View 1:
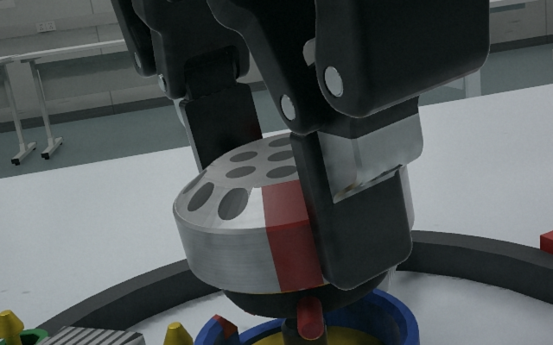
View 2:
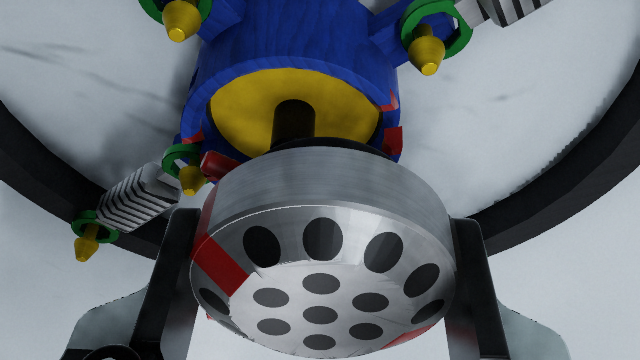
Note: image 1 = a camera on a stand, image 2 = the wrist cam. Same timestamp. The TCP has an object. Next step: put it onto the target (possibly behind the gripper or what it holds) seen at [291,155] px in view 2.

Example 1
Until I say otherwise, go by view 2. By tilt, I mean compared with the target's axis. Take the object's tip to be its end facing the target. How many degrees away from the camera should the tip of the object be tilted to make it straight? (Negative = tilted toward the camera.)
-6°
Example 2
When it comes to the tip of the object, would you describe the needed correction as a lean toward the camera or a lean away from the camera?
Toward
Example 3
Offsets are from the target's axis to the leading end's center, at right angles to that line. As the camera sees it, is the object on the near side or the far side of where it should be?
the far side
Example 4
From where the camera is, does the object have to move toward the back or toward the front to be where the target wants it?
front
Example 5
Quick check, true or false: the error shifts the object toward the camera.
False
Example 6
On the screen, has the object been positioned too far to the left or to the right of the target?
It has been positioned too far to the right.
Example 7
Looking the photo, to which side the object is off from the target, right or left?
Right
